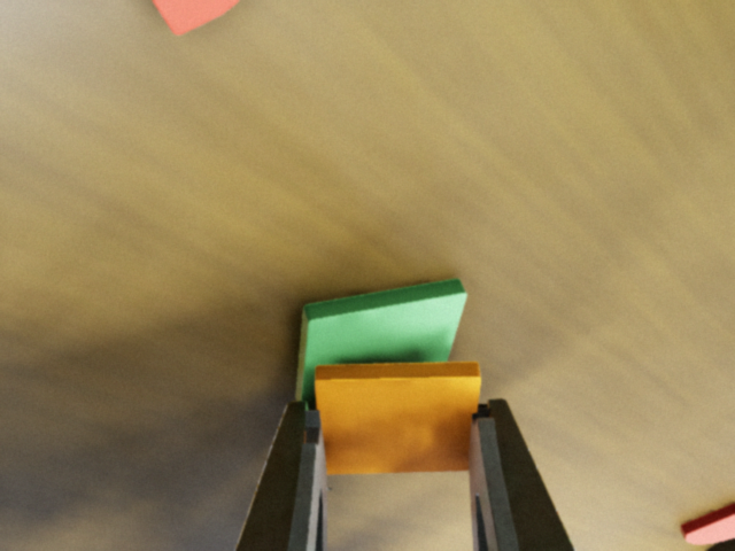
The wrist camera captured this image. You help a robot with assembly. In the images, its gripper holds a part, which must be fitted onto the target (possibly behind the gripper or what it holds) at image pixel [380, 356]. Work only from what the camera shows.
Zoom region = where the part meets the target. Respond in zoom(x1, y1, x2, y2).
zoom(220, 200, 530, 510)
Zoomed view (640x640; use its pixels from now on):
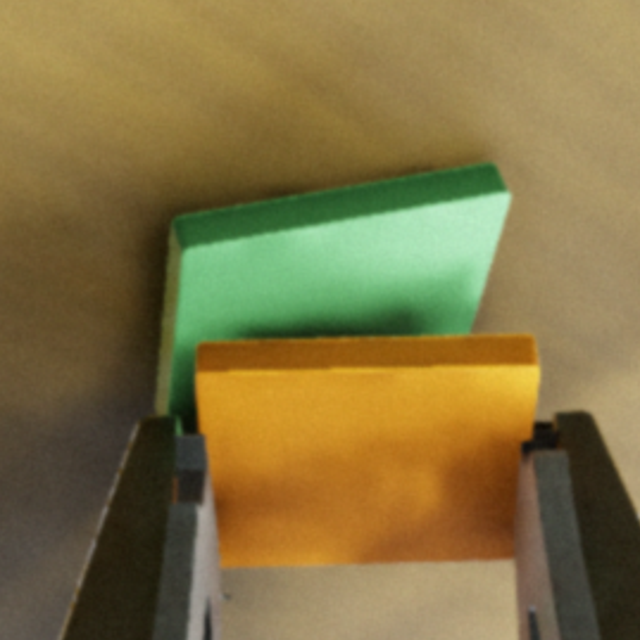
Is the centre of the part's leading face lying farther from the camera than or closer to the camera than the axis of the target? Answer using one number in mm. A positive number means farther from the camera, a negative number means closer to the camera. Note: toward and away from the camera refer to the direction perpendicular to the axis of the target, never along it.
8
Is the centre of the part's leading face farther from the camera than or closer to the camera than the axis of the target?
farther
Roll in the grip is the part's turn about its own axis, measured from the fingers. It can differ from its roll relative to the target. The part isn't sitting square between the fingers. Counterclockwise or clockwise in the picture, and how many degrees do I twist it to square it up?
Counterclockwise, 2°
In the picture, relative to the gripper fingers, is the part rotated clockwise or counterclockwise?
It's rotated clockwise.
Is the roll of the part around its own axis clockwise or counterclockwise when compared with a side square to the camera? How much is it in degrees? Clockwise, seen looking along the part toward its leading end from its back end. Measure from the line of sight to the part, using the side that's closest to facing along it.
3° clockwise
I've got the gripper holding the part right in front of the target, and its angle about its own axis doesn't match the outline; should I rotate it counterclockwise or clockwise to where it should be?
Rotate it 6° clockwise.
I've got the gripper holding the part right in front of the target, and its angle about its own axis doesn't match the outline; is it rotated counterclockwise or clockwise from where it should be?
It's rotated 6° counterclockwise from where it should be.
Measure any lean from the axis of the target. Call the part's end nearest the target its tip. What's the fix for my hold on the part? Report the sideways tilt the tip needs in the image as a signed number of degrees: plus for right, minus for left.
-14°
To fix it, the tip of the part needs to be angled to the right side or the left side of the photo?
It needs to be angled to the left side.
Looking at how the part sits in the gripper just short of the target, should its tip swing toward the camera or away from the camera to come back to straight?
Its tip should swing 10° toward the camera.
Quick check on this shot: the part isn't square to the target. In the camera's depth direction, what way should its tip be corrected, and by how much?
Toward the camera, 10°
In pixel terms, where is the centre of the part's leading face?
[363, 439]
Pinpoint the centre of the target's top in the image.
[332, 324]
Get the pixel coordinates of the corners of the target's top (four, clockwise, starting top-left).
[182, 251], [515, 192], [456, 384], [163, 445]
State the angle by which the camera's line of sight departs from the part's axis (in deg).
53
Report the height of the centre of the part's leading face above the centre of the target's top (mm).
6
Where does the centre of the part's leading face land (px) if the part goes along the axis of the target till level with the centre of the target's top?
[340, 380]
